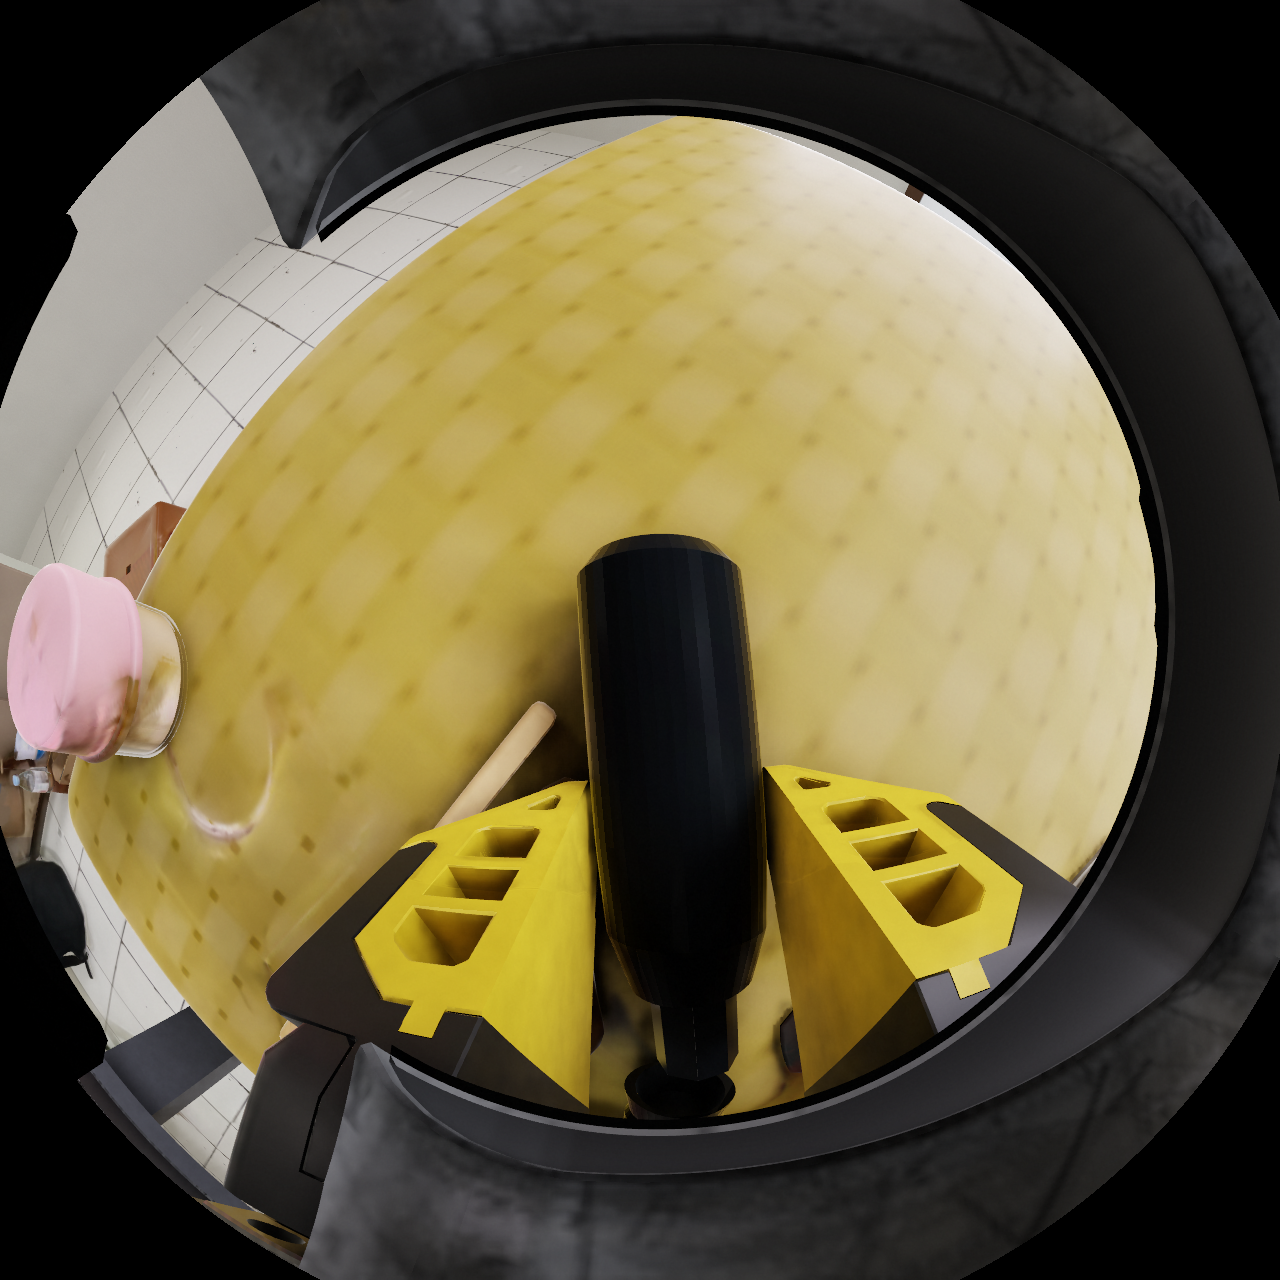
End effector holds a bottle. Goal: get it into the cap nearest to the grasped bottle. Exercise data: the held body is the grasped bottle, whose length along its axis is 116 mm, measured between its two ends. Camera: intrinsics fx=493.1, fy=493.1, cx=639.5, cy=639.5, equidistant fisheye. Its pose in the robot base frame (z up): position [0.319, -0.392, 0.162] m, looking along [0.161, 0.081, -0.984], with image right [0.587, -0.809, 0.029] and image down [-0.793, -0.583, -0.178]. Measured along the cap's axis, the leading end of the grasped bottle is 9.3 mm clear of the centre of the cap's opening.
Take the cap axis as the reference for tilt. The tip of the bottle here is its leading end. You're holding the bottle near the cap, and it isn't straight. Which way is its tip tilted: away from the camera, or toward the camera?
away

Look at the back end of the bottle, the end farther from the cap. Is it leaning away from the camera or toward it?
Toward it

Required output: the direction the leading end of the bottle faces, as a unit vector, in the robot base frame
[-0.76, -0.65, -0.01]

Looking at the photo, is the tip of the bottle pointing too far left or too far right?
It's pointing too far right.

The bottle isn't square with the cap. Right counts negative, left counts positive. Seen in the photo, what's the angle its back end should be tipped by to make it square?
-11°

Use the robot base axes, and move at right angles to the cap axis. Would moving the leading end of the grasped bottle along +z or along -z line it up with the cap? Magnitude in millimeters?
+z, 1.8 mm

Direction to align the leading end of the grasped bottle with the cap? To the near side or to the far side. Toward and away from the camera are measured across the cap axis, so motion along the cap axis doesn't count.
near side

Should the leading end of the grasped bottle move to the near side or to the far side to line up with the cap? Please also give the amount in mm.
near side, 2.4 mm

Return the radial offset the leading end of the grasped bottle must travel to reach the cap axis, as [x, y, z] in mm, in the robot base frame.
[-1.5, 2.5, 1.8]

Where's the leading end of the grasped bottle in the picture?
(697, 1056)

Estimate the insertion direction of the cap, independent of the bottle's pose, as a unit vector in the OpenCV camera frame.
[-0.11, 0.98, -0.17]

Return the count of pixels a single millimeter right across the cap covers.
4.2

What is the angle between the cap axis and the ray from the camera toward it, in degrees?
49°

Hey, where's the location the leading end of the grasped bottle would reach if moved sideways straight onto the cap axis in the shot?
(686, 1061)

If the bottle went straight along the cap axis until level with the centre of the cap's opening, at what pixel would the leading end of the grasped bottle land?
(691, 1083)
